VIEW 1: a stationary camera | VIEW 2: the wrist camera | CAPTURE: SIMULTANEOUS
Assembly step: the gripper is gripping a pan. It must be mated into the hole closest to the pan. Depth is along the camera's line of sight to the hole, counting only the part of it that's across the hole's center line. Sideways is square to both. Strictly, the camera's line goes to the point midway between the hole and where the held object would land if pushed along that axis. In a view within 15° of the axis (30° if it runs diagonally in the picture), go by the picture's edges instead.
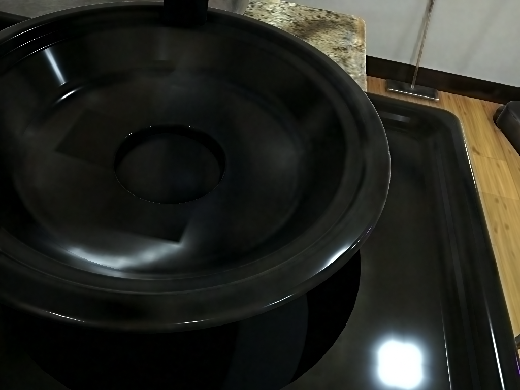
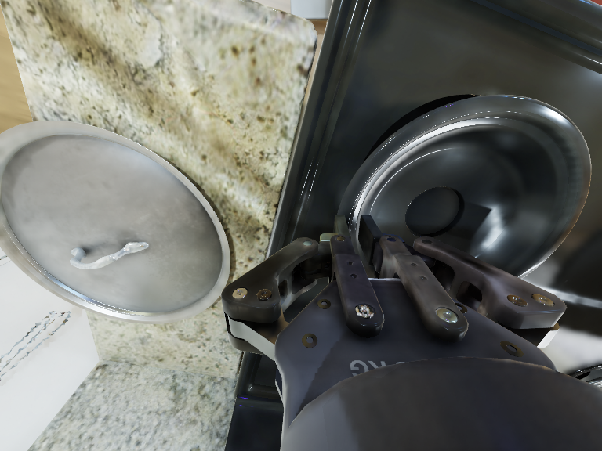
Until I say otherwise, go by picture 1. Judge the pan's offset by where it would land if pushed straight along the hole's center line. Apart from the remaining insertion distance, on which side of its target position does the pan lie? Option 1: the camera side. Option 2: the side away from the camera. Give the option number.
2

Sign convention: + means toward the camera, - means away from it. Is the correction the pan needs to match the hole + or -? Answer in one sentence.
The correction is +.

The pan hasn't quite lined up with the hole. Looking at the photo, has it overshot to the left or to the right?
It has overshot to the left.

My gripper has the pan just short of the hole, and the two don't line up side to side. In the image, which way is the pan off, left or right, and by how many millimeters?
Left, 9.2 mm

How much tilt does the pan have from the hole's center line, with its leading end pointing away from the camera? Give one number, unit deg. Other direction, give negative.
1.3

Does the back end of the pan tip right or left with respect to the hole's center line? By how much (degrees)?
Right, 0.7°

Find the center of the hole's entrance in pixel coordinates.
[191, 230]

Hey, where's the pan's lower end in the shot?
[171, 167]

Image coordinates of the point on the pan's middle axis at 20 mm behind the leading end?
[170, 134]

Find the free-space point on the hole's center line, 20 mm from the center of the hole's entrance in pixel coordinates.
[191, 202]

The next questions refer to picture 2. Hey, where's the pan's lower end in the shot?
[431, 211]

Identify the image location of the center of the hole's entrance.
[436, 191]

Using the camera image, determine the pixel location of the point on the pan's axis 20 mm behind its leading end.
[444, 221]

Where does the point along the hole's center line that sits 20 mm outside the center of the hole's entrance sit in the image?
[447, 199]

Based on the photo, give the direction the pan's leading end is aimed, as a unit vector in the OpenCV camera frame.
[-0.02, -0.47, 0.88]

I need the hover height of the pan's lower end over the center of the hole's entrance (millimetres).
26.1 mm

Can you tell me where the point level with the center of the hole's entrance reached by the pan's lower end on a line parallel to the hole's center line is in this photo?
[418, 200]

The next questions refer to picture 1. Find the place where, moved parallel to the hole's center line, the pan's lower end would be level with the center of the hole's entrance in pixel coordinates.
[172, 205]

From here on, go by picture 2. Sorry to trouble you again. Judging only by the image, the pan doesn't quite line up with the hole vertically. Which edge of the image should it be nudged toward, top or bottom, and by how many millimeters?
Top, 16.5 mm

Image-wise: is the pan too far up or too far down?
Too far down
